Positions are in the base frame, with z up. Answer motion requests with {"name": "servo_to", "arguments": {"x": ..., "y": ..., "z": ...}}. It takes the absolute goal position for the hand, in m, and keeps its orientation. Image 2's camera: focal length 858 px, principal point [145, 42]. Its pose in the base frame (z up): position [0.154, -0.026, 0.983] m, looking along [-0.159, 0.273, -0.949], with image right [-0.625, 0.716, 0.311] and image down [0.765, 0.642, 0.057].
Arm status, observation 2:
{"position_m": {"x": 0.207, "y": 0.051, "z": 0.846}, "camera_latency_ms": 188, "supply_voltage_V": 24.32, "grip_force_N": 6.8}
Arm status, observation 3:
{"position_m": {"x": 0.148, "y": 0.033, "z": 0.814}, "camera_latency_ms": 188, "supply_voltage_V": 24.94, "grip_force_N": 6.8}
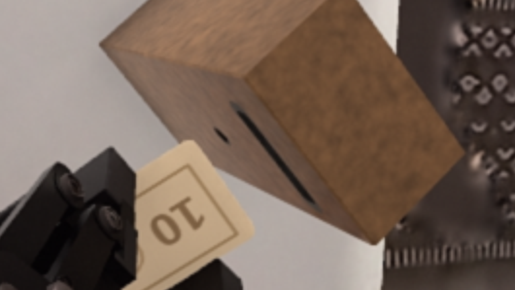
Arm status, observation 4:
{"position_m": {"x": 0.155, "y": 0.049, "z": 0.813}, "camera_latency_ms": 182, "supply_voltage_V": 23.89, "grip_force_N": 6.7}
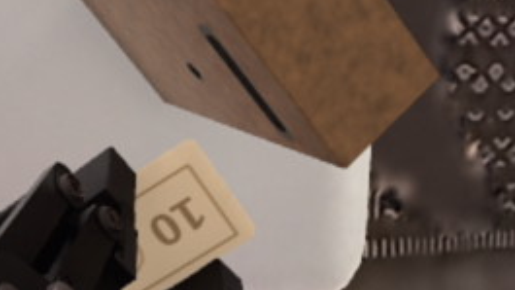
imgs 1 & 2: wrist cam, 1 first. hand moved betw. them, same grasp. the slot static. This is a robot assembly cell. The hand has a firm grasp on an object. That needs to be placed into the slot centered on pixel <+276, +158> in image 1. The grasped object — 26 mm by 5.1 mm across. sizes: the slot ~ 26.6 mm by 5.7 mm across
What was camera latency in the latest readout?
182 ms

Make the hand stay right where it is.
{"name": "servo_to", "arguments": {"x": 0.155, "y": 0.049, "z": 0.813}}

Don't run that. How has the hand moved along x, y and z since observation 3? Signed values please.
{"x": 0.007, "y": 0.016, "z": -0.001}

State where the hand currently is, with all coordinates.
{"x": 0.155, "y": 0.049, "z": 0.813}
